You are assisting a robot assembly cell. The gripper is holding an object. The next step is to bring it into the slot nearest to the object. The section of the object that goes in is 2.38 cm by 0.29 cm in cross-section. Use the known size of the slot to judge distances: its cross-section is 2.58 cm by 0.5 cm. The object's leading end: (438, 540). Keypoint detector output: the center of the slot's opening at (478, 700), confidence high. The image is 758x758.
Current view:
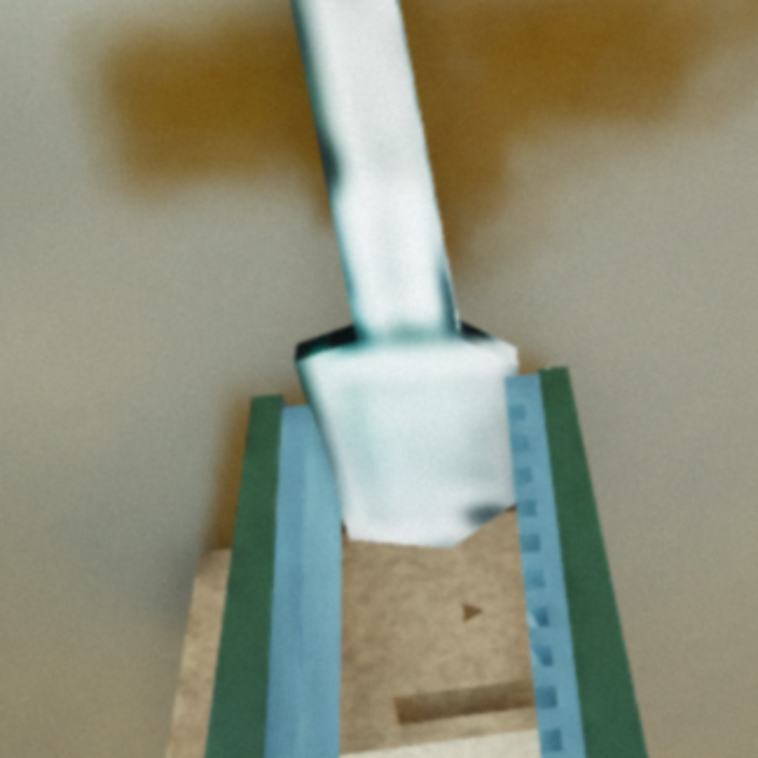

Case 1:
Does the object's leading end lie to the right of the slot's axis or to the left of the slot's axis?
left
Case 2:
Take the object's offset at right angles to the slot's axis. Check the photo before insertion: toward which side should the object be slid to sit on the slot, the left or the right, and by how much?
The right, 1.5 mm
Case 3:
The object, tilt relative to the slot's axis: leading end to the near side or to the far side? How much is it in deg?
far side, 8°
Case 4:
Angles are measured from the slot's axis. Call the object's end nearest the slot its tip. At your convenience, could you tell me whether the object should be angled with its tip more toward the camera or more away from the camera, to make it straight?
Toward
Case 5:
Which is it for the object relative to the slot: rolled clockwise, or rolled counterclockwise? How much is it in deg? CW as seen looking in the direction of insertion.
clockwise, 3°
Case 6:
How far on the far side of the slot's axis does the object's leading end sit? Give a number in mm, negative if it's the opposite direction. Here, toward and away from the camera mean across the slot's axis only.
2.8
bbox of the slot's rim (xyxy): [393, 675, 565, 725]
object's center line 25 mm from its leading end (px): (414, 419)
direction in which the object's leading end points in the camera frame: [0.08, 0.71, 0.70]
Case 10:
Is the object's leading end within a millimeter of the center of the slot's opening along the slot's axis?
no
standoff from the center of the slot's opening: 32.6 mm
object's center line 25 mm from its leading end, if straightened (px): (412, 399)
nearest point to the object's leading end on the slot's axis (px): (452, 552)
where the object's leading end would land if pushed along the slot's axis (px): (465, 687)
